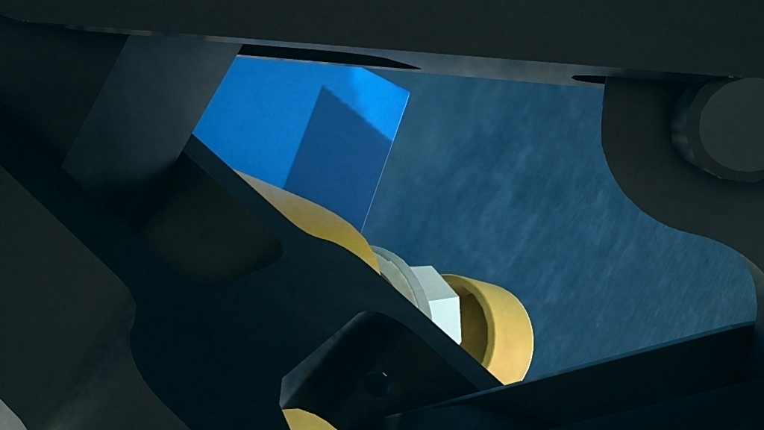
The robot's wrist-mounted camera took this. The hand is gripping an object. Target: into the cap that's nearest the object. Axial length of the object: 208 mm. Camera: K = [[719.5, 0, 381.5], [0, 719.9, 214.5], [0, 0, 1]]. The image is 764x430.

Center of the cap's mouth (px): (441, 336)
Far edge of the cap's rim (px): (399, 329)
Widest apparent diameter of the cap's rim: 111 px
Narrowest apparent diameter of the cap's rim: 88 px
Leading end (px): (416, 317)
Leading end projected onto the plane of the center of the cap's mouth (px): (451, 324)
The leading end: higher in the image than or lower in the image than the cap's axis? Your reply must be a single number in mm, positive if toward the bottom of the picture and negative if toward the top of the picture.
-3.2
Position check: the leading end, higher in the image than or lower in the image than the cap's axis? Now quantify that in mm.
3.2 mm higher
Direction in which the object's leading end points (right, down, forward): [0.63, 0.01, 0.77]
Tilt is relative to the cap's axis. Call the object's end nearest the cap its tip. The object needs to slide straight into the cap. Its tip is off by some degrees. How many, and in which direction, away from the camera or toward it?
3 degrees, away from the camera.
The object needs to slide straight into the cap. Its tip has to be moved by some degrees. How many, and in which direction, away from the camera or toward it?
3 degrees, toward the camera.
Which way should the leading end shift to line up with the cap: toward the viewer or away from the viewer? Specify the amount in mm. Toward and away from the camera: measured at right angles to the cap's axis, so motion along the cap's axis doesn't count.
2.4 mm away
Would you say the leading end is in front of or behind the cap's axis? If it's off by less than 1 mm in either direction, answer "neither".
In front
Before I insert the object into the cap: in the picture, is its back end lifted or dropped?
Dropped
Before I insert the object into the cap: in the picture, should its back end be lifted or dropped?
Lifted
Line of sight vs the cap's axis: 37°
